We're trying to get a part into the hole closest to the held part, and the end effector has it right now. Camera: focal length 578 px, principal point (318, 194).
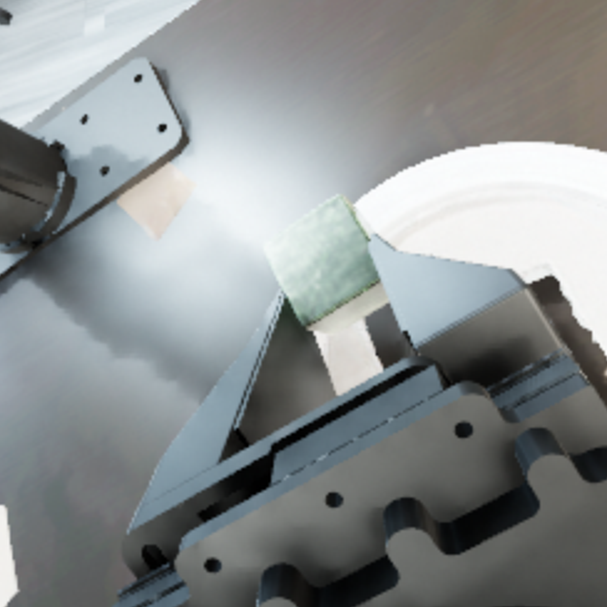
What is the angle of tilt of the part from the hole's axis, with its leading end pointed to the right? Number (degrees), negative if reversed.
-2

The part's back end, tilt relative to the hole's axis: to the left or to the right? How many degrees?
right, 2 degrees

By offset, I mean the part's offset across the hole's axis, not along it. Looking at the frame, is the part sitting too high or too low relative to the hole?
Too high

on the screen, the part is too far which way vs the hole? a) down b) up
b

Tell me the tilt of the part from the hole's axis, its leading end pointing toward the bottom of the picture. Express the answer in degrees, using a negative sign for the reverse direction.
-2
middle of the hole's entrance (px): (407, 311)
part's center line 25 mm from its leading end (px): (326, 261)
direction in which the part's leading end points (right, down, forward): [0.32, 0.29, 0.90]
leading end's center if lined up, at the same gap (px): (380, 293)
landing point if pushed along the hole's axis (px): (381, 295)
